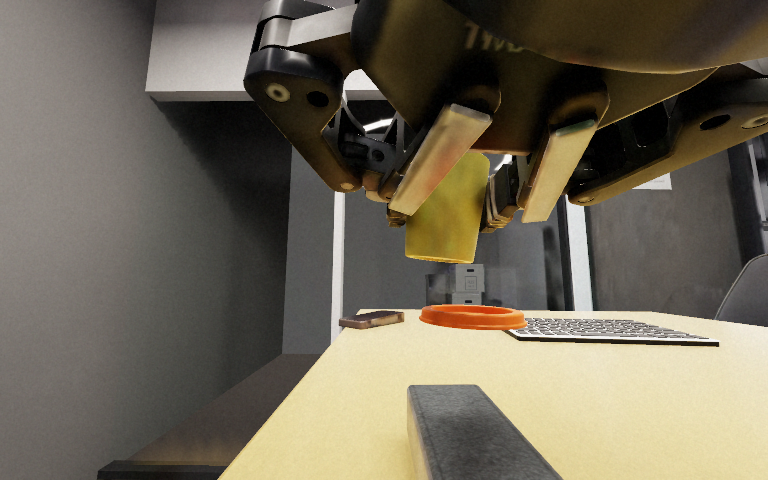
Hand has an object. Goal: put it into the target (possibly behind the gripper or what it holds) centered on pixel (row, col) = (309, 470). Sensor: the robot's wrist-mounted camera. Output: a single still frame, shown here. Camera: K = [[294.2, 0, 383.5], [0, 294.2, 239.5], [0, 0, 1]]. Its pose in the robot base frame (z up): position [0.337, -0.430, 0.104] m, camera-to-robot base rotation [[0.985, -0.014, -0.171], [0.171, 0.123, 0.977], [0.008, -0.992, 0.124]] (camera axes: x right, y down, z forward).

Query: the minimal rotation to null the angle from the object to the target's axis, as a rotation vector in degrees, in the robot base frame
[0, -6, 0]
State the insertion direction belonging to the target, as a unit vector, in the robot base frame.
[0.00, 0.00, -1.00]
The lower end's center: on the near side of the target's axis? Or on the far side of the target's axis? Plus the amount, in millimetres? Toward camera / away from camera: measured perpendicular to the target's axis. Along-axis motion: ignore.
Can't tell exactly from this view: somewhere between 5.0 mm to the near side and 14.0 mm to the far side. I'd look again from closer, or from another side.
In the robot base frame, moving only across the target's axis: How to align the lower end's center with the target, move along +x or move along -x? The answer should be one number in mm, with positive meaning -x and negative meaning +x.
-15.8
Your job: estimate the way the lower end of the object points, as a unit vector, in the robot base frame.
[-0.11, 0.00, -0.99]
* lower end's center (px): [438, 259]
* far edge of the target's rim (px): [468, 305]
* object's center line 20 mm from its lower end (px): [441, 223]
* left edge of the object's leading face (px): [405, 256]
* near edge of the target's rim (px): [473, 314]
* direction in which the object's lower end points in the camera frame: [-0.11, 0.99, -0.11]
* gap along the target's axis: 25.6 mm
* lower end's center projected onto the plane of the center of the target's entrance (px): [439, 308]
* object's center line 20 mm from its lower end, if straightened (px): [437, 223]
